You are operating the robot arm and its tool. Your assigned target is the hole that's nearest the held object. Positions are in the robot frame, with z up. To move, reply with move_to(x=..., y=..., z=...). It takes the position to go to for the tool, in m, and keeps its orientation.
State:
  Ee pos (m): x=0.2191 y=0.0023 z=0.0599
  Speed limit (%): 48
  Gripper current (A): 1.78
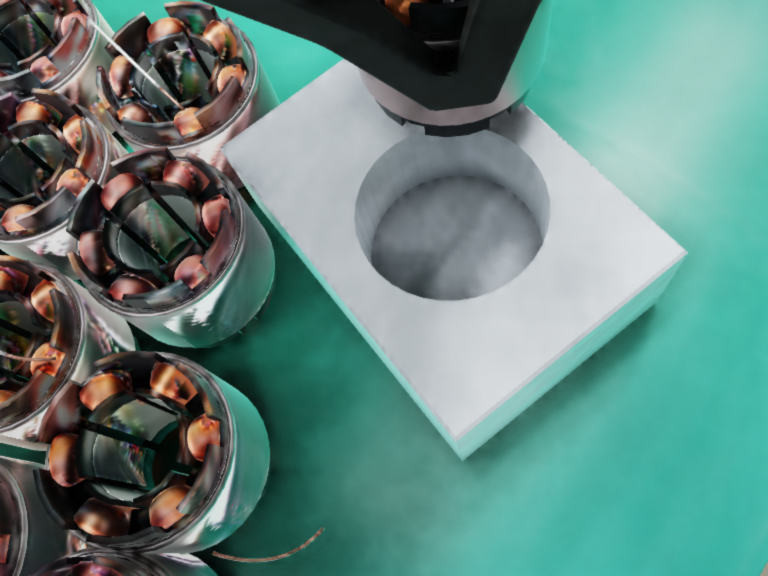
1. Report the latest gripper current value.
1.78 A

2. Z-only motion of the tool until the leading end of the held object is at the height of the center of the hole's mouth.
move_to(x=0.2191, y=0.0023, z=0.0506)
